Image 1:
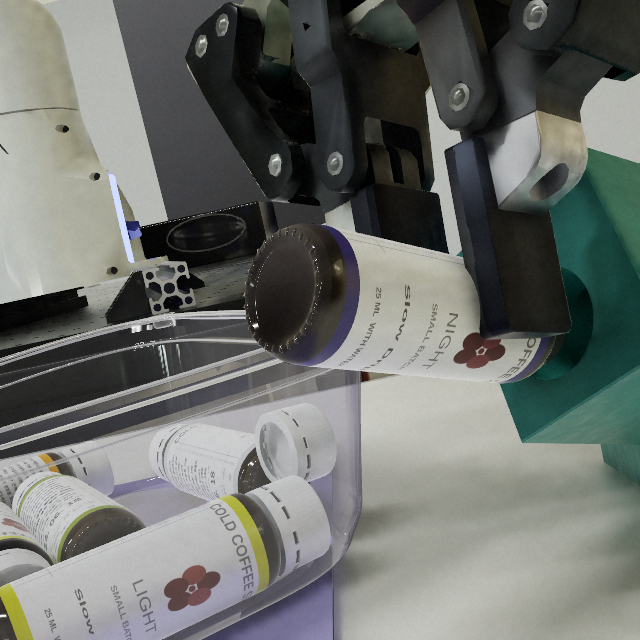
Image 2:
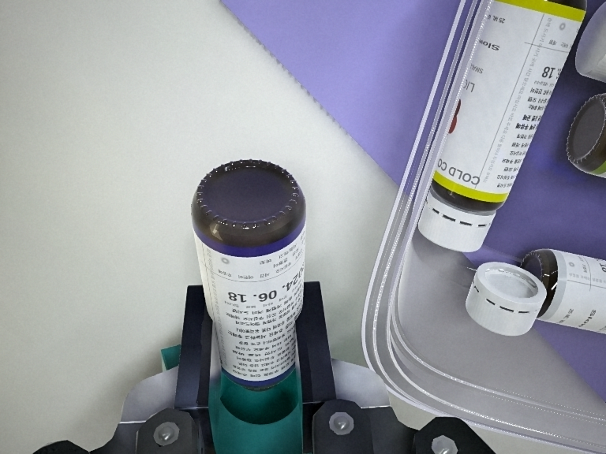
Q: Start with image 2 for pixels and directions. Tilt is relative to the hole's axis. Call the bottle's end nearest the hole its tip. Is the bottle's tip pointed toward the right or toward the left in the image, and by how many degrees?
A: Toward the right, 7°
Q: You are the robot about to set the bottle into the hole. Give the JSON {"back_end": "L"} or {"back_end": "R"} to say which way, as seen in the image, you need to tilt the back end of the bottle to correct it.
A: {"back_end": "R"}
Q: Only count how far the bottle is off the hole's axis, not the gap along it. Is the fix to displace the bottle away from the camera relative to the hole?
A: No
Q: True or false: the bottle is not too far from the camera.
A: False
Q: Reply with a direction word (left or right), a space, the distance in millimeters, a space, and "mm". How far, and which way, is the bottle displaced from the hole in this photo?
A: left 1.1 mm
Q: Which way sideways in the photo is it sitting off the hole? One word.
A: left
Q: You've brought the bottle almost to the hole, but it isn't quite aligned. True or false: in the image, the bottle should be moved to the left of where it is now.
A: False
